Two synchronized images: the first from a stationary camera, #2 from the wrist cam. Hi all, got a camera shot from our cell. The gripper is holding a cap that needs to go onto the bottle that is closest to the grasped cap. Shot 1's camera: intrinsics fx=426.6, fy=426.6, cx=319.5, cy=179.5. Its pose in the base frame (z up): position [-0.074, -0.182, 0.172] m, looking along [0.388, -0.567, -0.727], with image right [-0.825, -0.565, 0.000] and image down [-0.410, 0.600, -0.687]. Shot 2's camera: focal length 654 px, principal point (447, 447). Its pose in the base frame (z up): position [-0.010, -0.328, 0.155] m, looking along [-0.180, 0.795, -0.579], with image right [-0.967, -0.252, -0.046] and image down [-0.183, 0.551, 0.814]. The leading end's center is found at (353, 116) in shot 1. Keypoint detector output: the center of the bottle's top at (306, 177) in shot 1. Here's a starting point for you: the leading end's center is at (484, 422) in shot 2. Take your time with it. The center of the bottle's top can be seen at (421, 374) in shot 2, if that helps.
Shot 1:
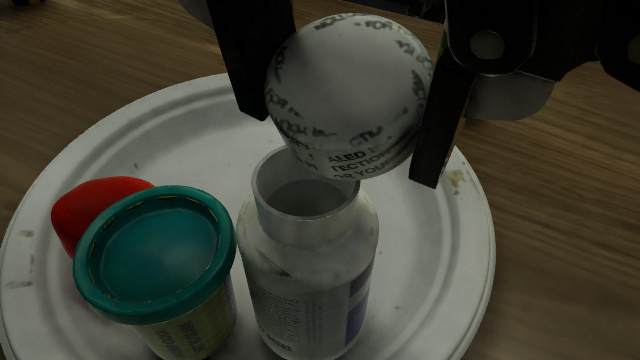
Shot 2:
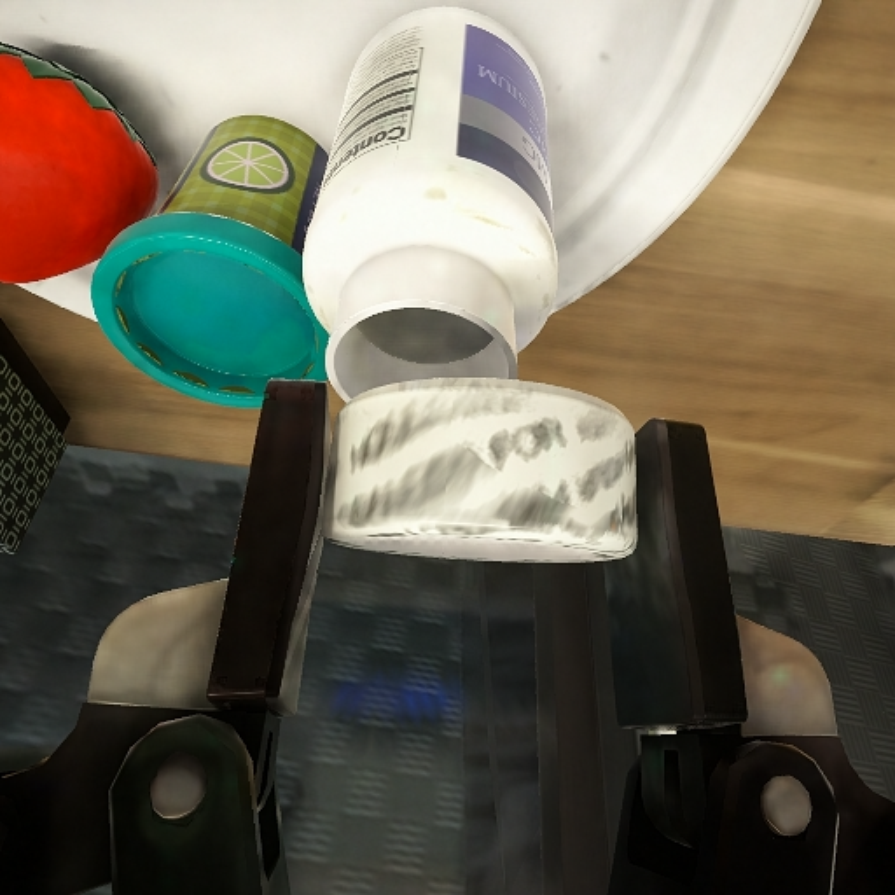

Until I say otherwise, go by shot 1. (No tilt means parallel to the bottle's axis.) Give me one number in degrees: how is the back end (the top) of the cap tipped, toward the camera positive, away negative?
+20°

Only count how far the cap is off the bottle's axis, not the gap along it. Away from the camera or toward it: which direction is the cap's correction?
Toward the camera.

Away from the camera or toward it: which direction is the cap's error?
Away from the camera.

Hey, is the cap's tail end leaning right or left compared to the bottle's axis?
Left
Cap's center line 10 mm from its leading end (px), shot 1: (350, 94)
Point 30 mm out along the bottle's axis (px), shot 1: (303, 88)
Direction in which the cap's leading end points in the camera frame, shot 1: [0.14, 0.39, 0.91]
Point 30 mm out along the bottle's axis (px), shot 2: (405, 540)
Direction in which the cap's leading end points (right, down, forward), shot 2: [0.06, -0.97, 0.24]
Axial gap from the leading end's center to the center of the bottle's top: 17.1 mm
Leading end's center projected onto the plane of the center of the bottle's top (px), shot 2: (485, 331)
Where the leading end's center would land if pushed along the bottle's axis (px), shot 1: (349, 162)
